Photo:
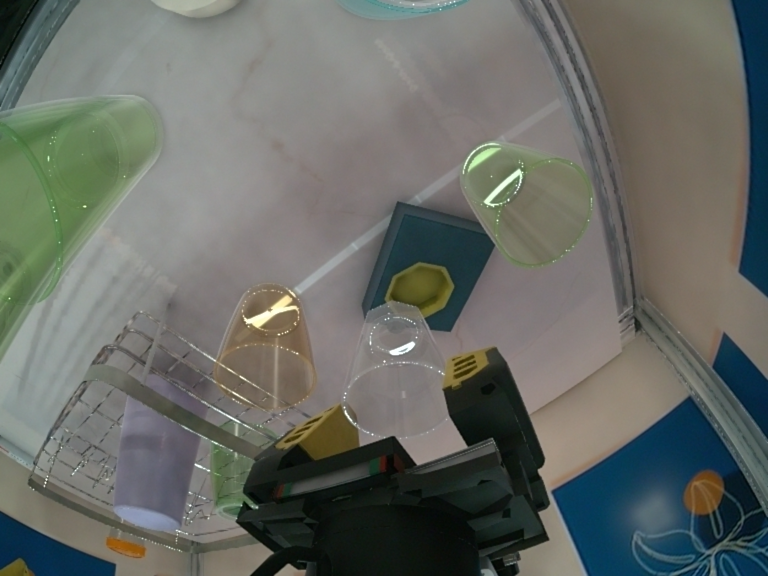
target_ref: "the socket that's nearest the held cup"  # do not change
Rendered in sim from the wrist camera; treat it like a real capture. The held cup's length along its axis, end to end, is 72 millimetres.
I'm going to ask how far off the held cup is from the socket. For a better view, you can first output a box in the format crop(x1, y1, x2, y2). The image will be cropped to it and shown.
crop(250, 200, 530, 480)
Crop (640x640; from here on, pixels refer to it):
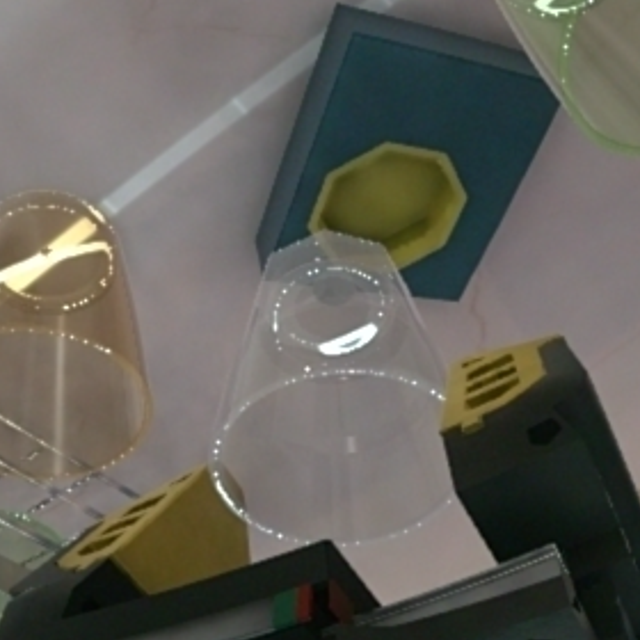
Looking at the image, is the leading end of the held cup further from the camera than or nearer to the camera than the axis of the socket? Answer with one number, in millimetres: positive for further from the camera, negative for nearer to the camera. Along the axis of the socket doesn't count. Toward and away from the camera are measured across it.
-10.2
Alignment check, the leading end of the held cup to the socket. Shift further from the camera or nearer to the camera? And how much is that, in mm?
10.2 mm further
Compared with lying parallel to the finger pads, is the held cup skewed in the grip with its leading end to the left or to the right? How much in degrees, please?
1 degree right
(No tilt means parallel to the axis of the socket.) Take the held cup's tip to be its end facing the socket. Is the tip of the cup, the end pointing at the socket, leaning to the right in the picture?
Yes
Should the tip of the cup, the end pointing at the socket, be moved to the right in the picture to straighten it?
No
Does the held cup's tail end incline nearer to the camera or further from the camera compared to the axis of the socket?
Nearer
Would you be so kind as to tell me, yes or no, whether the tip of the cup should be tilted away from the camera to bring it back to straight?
No
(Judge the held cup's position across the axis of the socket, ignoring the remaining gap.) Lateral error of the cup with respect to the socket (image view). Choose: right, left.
Left
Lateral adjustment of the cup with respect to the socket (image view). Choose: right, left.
Right
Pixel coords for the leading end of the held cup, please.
(330, 295)
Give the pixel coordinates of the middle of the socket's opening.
(389, 212)
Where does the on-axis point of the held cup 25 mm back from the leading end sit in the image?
(334, 345)
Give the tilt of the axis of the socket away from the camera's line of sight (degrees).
40
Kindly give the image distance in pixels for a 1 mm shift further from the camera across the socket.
2.2
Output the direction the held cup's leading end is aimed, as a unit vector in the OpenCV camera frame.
[-0.02, -0.47, 0.88]
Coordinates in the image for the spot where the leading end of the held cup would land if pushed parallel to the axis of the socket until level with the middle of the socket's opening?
(307, 219)
